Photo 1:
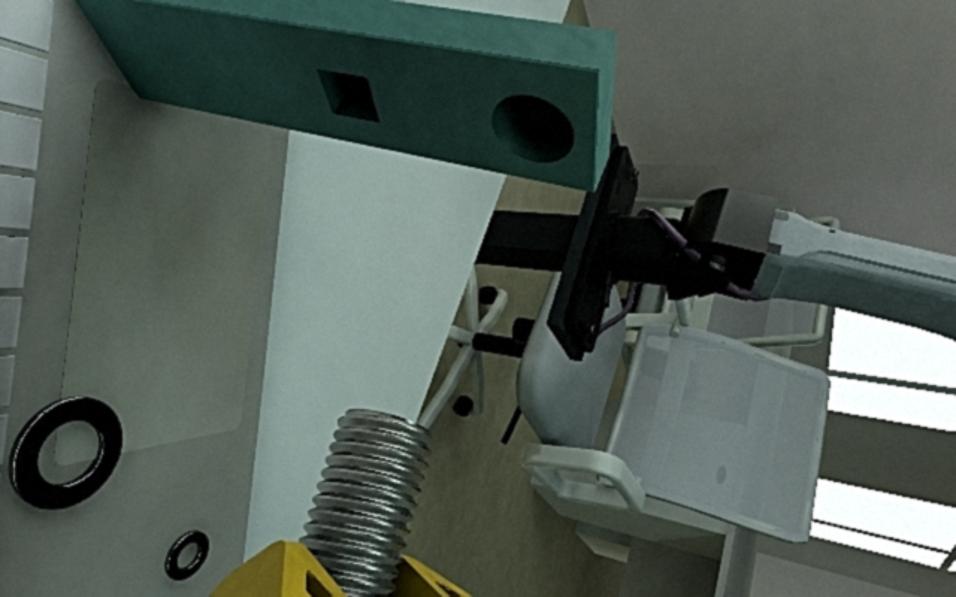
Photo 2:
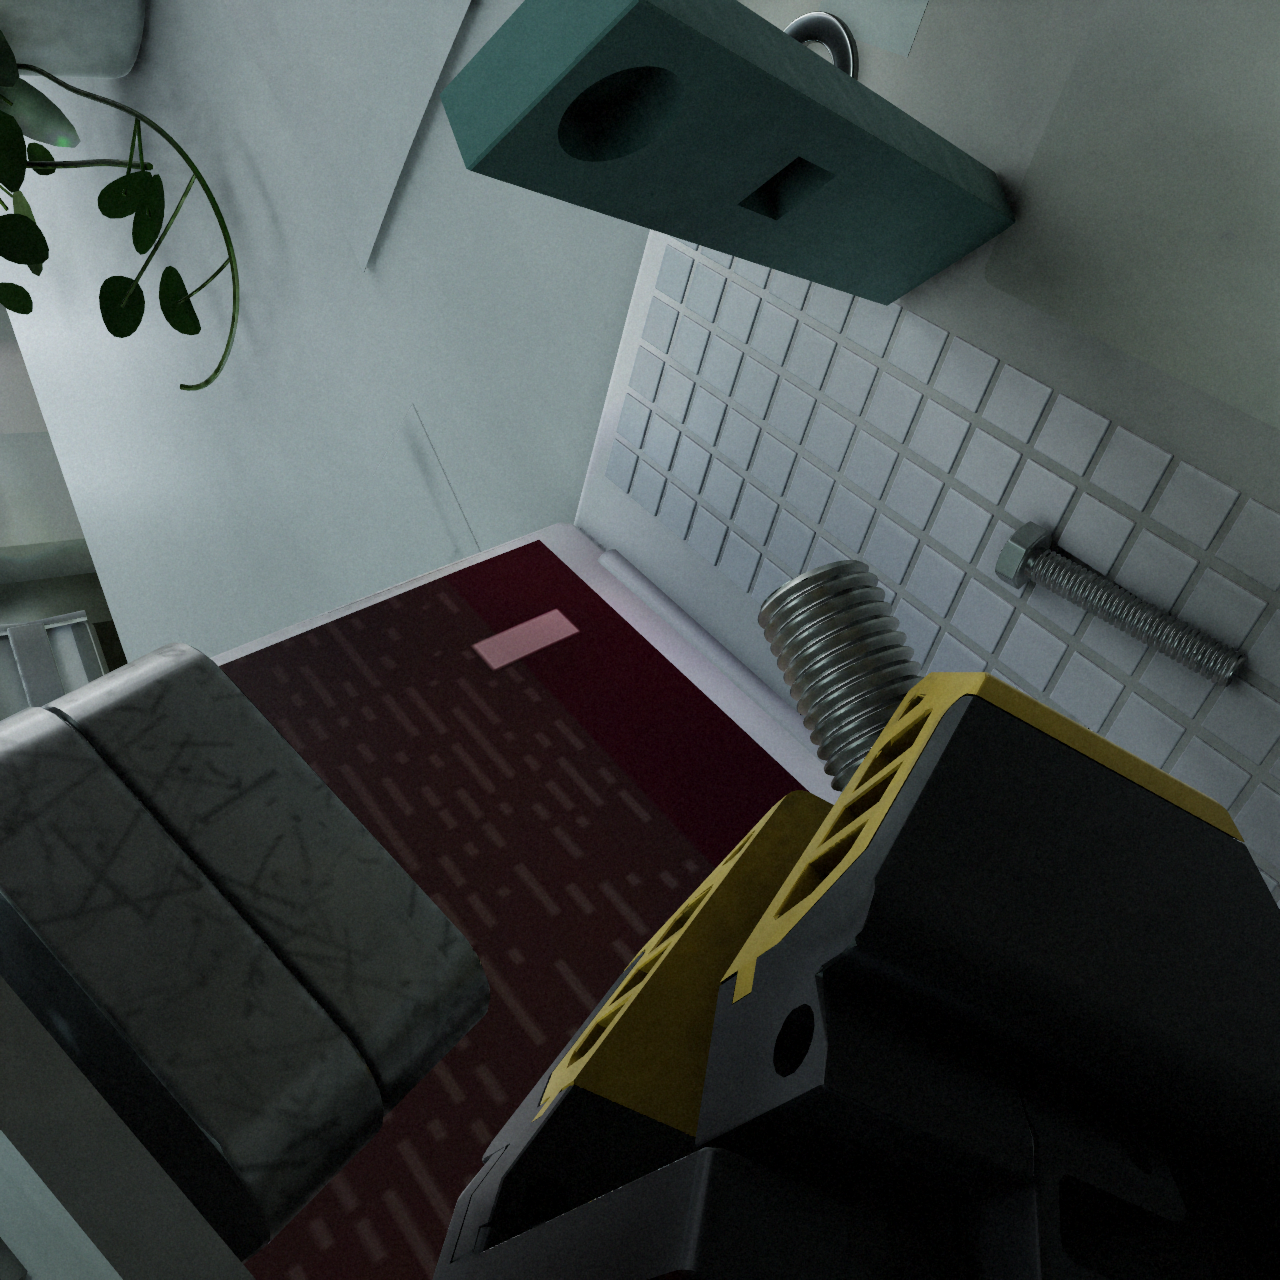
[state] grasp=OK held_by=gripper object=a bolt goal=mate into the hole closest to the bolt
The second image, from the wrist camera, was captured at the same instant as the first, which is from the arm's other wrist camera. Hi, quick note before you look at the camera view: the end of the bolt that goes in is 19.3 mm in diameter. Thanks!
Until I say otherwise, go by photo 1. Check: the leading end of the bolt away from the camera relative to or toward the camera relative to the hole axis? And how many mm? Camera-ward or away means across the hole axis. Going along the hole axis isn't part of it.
away, 0.5 mm

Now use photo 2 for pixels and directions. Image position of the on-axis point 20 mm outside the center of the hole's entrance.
(662,221)

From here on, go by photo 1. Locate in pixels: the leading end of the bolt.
(390,423)

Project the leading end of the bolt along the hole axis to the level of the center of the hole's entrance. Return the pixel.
(532,132)

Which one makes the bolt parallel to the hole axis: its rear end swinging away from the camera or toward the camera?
toward

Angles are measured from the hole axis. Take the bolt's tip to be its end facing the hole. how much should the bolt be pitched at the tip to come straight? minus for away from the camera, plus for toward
-5°

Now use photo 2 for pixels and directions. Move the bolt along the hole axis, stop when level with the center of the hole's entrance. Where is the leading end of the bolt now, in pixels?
(623,114)

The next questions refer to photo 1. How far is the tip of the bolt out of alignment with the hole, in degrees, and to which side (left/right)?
10 degrees, left

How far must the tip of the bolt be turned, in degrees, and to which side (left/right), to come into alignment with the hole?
10 degrees, right

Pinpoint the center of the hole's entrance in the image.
(532,130)

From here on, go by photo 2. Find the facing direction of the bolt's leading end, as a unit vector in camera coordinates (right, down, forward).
[-0.35, -0.88, 0.32]

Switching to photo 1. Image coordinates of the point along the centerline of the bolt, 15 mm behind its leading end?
(367,499)

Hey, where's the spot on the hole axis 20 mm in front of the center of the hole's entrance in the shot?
(505,185)

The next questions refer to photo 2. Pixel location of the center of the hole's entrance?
(621,116)

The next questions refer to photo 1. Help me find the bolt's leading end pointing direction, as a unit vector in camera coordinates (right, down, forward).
[0.23, -0.88, 0.41]

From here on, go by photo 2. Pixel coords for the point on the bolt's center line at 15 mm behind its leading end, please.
(850,674)

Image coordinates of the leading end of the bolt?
(810,588)

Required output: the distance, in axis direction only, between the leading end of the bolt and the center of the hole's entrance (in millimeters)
85.4 mm

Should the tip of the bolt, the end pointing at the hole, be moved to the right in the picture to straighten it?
Yes

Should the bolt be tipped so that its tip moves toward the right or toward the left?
Its tip should move toward the right.
